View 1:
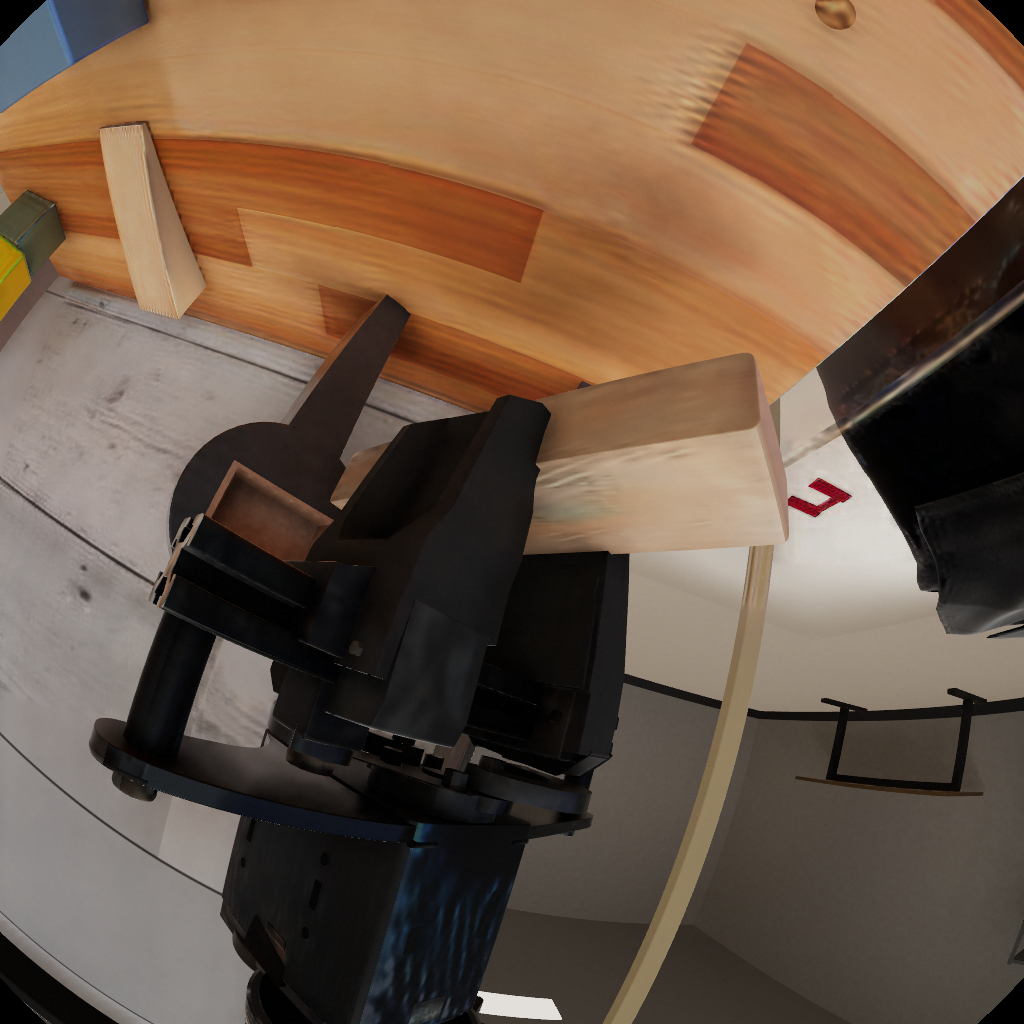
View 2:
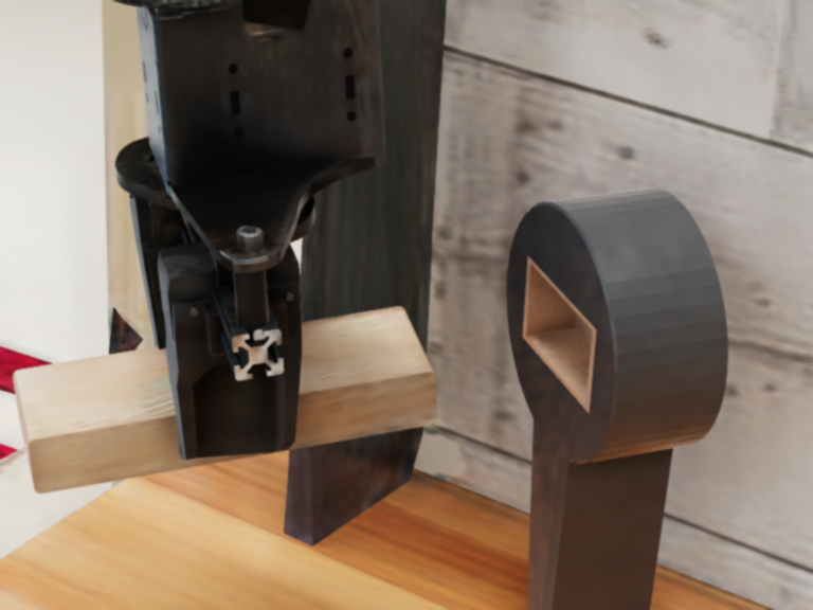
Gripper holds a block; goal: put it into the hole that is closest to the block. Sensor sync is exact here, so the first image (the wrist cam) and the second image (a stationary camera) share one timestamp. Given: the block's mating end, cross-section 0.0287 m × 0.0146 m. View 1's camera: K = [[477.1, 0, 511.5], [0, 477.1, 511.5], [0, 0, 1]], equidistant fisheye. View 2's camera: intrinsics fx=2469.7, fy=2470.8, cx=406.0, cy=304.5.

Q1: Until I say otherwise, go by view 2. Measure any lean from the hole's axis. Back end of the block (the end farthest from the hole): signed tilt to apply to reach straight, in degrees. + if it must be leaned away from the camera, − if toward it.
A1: -8.8°

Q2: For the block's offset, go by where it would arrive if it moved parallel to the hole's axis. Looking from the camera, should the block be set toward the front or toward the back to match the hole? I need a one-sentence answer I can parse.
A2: It should be set toward the front.

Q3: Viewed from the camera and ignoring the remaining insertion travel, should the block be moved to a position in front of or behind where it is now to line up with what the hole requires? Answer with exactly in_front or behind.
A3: in_front

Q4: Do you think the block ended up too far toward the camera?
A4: No

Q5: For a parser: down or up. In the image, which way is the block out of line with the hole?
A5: down

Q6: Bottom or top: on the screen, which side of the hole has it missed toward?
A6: bottom

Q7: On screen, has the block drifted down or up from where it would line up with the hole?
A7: Down
